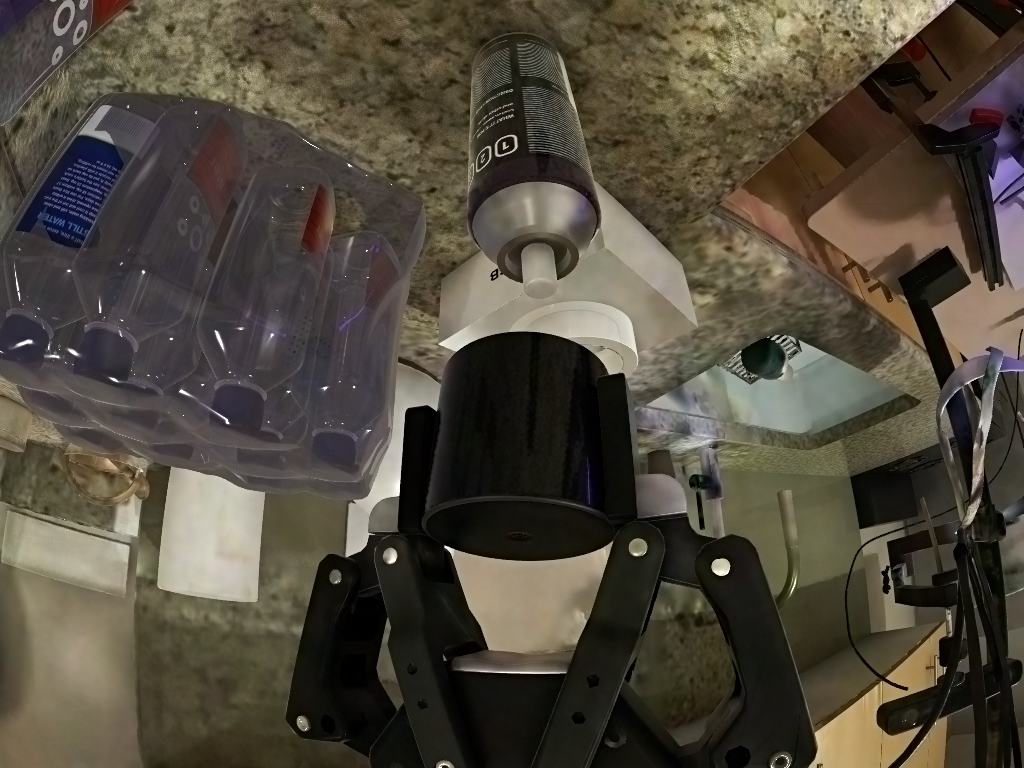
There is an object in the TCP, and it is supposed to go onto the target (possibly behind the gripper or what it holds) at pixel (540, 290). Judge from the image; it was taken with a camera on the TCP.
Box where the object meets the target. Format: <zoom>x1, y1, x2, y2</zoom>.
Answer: <zoom>330, 220, 670, 560</zoom>
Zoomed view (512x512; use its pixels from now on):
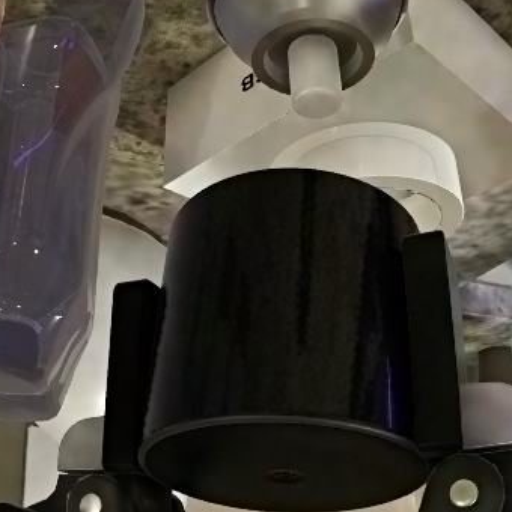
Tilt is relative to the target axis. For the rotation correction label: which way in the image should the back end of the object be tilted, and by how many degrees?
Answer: Right, 3.9°
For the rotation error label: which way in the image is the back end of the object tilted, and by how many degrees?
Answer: Left, 3.9°
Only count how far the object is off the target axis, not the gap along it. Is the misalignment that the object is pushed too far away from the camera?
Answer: No
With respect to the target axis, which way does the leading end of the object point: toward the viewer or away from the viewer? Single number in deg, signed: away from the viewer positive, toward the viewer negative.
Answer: 11.9
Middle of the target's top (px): (317, 106)
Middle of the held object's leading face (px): (295, 253)
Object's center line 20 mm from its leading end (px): (291, 338)
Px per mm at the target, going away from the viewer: 2.5
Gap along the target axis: 3.71 cm
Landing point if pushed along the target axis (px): (287, 106)
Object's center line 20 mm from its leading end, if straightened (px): (299, 346)
